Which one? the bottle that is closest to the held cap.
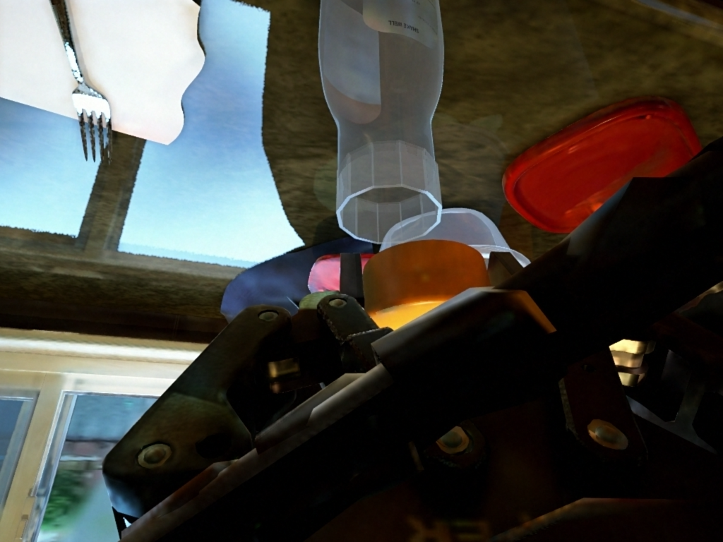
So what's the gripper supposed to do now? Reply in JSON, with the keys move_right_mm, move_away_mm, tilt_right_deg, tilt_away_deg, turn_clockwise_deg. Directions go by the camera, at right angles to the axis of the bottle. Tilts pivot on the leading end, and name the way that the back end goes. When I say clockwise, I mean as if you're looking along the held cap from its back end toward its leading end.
{"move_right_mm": -11.5, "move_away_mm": -5.8, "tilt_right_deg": -1, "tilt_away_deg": 0, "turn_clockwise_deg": 0}
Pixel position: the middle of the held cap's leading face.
(423, 270)
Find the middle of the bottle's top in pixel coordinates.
(389, 216)
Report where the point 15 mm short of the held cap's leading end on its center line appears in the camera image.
(426, 307)
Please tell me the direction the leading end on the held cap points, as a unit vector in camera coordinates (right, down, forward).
[-0.03, -0.89, 0.45]
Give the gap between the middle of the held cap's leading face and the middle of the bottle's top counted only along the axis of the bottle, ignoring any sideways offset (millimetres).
21.1 mm
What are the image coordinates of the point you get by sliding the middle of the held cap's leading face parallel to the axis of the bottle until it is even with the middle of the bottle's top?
(419, 222)
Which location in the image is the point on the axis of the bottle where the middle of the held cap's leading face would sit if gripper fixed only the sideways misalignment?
(391, 264)
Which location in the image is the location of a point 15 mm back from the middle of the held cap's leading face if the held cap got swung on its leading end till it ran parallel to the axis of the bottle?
(426, 307)
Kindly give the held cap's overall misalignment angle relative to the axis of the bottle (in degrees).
1°
